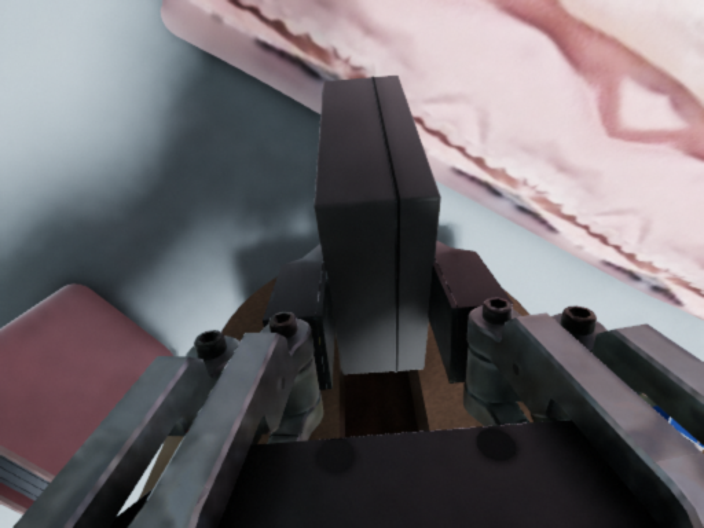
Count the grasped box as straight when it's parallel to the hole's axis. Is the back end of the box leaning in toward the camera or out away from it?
toward

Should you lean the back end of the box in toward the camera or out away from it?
away

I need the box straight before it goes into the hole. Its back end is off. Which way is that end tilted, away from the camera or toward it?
Toward the camera.

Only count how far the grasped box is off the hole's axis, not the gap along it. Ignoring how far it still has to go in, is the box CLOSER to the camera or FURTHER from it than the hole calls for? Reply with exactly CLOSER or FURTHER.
FURTHER

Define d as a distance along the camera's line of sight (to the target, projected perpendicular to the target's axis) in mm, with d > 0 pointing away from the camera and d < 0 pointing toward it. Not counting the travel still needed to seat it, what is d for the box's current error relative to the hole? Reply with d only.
22.2
